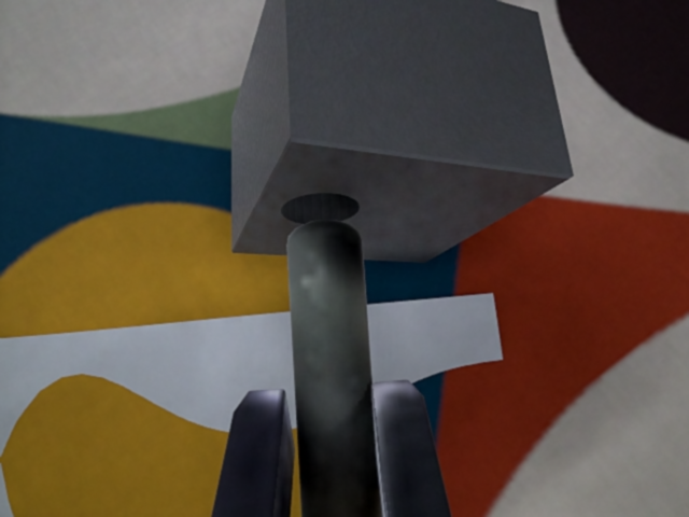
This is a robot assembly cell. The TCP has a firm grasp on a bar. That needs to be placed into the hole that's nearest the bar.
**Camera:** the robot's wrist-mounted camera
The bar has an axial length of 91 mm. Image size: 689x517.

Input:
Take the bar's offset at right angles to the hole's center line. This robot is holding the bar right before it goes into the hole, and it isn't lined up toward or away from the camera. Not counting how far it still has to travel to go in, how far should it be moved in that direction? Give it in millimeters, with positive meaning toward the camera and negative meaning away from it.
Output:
-1.8 mm

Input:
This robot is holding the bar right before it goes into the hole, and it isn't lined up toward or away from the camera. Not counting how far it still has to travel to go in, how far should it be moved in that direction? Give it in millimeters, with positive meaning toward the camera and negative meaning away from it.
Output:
-1.8 mm

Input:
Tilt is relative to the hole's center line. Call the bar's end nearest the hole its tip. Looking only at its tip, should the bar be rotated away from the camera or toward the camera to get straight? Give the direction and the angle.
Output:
Away from the camera, 11°

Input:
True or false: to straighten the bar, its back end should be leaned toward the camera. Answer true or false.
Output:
true
